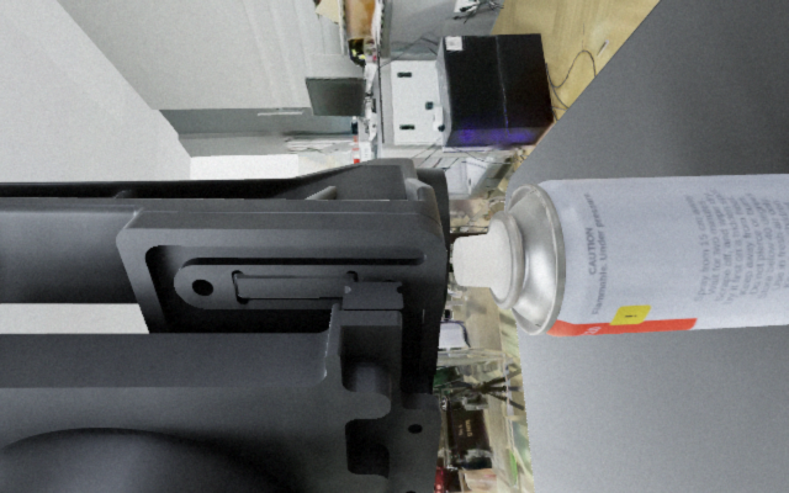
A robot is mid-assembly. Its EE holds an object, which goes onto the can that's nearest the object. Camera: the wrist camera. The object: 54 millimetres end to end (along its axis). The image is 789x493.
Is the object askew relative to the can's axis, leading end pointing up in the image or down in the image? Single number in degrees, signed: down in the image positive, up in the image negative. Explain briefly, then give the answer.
Leading end at x=439, y=244
10 mm back along its center line: x=410, y=243
If it were straight, that would be at x=411, y=245
The difference has a component of 1.4 px up in the image
At about 2.88 px/mm, that's 1.4 / 2.88 = 0.5 mm
Its back end leans asin(0.5 / 10) = 3° that way, so its leading end points down in the image
Final answer: +3
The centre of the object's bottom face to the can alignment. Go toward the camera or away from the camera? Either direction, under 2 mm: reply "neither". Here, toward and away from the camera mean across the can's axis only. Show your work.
Leading end at x=439, y=244, can at x=457, y=262
Gap along the axis ≈ 4.3 mm
Pushed straight on, it lands at x=451, y=243
Its miss has a component of 4.6 px away from the camera
Scale that way ≈ 0.6 px/mm
Offset = 4.6 / 0.6 = 7.7 mm
Final answer: Toward
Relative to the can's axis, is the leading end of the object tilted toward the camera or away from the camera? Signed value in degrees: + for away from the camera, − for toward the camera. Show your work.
If it were straight, the object would be seen about 80° from end-on
It's seen about 83° from end-on
Its back end leans 83 - 80 = 3° away from the camera, so its leading end points toward the camera
Final answer: -3
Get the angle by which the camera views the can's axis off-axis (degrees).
78 degrees
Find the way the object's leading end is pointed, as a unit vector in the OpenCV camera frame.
[1.00, 0.01, 0.02]
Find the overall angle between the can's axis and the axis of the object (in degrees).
4 degrees
